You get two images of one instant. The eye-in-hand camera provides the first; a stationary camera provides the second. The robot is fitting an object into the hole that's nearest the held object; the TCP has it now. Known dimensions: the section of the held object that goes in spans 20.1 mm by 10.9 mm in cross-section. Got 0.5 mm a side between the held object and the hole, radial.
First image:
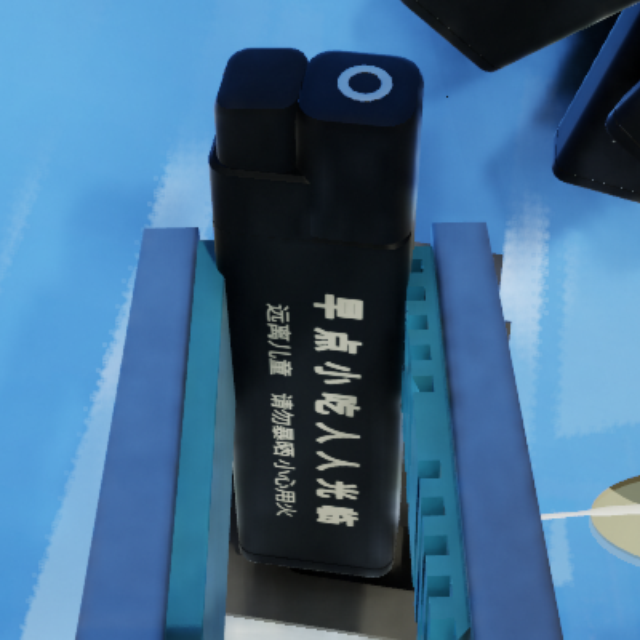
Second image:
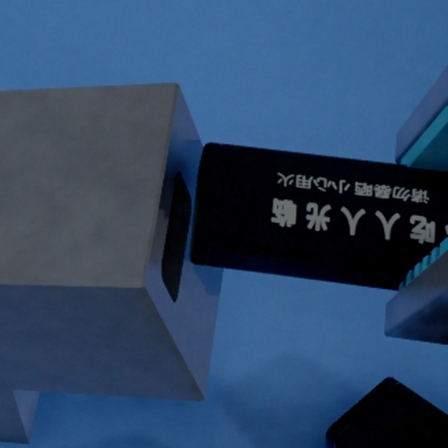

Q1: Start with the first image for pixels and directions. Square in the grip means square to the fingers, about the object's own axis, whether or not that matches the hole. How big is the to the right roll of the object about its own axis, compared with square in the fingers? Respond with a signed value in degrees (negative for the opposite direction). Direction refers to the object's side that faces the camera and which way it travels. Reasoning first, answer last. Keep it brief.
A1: Across its leading end, its midline runs from (244,526) to (396,545)
Square in the fingers, that would run from (243,537) to (396,534)
So it's rolled about 9° to the left
Answer: -9
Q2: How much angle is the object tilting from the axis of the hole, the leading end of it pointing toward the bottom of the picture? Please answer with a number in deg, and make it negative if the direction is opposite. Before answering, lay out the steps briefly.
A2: Leading end at (319,536)
50 mm back along its center line: (316,280)
If it were straight, that would be at (312,423)
The difference has a component of 152.3 px toward the top of the picture
At about 9.2 px/mm, that's 152.3 / 9.2 = 16.6 mm
Its tail end leans asin(16.6 / 50) = 19° that way, so its leading end points toward the bottom of the picture
Answer: 19
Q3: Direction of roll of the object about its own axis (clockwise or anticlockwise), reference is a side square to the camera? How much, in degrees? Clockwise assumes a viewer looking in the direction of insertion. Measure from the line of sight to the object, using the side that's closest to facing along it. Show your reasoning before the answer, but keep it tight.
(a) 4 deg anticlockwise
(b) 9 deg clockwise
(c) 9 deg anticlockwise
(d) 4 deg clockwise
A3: Across its leading end, its midline runs from (244,526) to (396,545)
Square to the camera, that would run from (243,537) to (396,534)
So it's rolled about 9° clockwise
Answer: b
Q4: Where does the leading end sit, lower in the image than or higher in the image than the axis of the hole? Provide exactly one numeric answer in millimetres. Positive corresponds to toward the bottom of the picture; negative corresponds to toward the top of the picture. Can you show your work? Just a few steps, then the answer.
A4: Leading end at (319,536), hole at (366,537)
Gap along the axis ≈ 2.8 mm
Pushed straight in, it lands at (320,540)
Its miss has a component of 3.8 px toward the bottom of the picture
Scale that way ≈ 7.66 px/mm
Offset = 3.8 / 7.66 = 0.5 mm
Answer: 0.5
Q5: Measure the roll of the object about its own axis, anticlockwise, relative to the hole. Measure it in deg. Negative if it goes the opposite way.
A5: 0
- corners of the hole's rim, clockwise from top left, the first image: (295,481), (450,504), (440,595), (280,571)
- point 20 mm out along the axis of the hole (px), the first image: (369,499)
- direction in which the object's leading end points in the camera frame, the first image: [-0.01, 0.74, 0.67]
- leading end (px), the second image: (196,202)
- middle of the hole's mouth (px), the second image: (176,236)
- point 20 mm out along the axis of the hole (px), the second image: (296,237)
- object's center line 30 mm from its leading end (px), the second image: (377,224)
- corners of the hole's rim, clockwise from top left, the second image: (177,165), (193,201), (176,307), (159,275)
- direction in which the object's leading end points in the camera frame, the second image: [-0.98, -0.13, 0.14]
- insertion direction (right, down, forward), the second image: [-0.90, -0.02, 0.44]
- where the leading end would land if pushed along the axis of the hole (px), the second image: (180,202)
